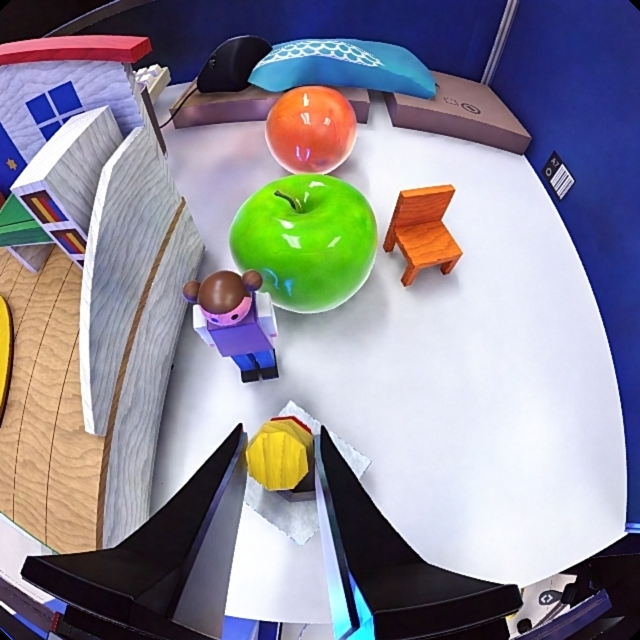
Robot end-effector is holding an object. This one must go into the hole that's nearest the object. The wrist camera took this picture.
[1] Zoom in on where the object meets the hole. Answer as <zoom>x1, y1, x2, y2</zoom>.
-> <zoom>210, 340, 380, 510</zoom>
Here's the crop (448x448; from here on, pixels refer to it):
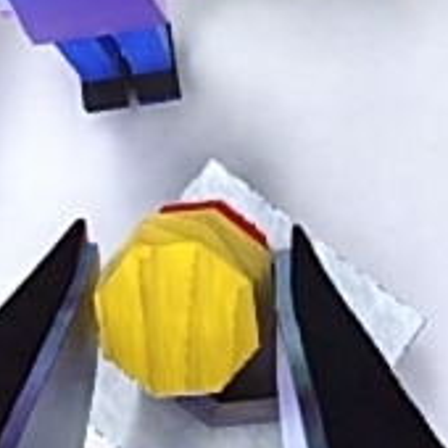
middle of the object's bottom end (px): (202, 266)
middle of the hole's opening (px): (238, 336)
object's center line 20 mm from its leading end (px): (190, 291)
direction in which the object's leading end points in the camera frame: [-0.03, 0.22, 0.98]

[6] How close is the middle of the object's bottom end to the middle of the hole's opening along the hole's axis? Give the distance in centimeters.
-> Hard to tell when looking along the axis: about 0.00 to 1.30 cm. A look from the side would help.
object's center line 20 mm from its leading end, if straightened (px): (190, 262)
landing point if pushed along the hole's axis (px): (204, 267)

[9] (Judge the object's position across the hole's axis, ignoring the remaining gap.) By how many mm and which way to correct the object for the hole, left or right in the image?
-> 5.6 mm right

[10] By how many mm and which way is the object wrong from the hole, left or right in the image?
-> 5.6 mm left

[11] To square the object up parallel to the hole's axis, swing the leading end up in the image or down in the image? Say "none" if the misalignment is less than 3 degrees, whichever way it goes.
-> down

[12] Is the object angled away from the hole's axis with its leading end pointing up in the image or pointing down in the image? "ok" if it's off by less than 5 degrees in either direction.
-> up

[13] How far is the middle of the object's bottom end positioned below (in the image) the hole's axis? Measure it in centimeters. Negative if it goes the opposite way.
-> -1.15

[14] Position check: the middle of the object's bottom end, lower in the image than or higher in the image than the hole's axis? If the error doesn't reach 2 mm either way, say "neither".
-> higher

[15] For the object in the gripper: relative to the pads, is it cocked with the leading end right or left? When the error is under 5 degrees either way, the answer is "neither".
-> neither
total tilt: 12 degrees
